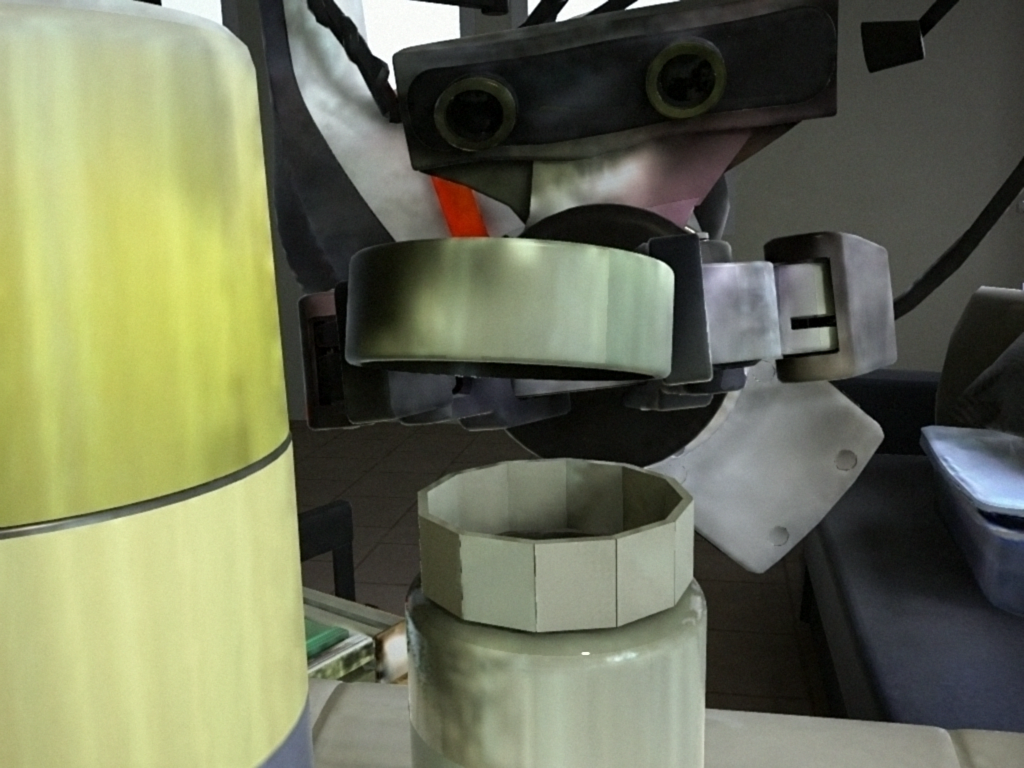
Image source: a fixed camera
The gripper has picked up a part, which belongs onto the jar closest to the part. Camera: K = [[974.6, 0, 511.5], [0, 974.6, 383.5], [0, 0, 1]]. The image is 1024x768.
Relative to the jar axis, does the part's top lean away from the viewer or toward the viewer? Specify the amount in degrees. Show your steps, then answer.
If it were straight, the part would be seen about 80° from end-on
It's seen about 93° from end-on
Its top leans 93 - 80 = 13° away from the viewer, so its lower end points toward the viewer
=> away, 13 degrees
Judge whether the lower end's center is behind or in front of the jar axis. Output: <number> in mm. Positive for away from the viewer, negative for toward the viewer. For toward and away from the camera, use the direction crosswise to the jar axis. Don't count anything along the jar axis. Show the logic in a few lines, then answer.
Lower end at (507, 371), jar at (551, 495)
Gap along the axis ≈ 17.6 mm
Pushed straight on, it lands at (510, 495)
Its miss has a component of 0.4 px away from the viewer
Scale that way ≈ 2.19 px/mm
Offset = 0.4 / 2.19 = 0.2 mm
=> 0.2
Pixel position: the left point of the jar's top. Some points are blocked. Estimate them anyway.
(413, 497)
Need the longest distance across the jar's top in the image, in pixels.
274 px
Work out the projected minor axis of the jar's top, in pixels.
85 px
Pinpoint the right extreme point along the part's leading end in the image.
(670, 379)
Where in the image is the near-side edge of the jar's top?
(556, 544)
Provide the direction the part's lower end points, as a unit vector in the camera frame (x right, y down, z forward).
[-0.05, 1.00, -0.04]
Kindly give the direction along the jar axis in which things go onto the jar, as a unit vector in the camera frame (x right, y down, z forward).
[0.02, 0.98, 0.19]
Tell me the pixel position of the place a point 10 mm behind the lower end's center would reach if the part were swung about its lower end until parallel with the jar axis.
(505, 298)
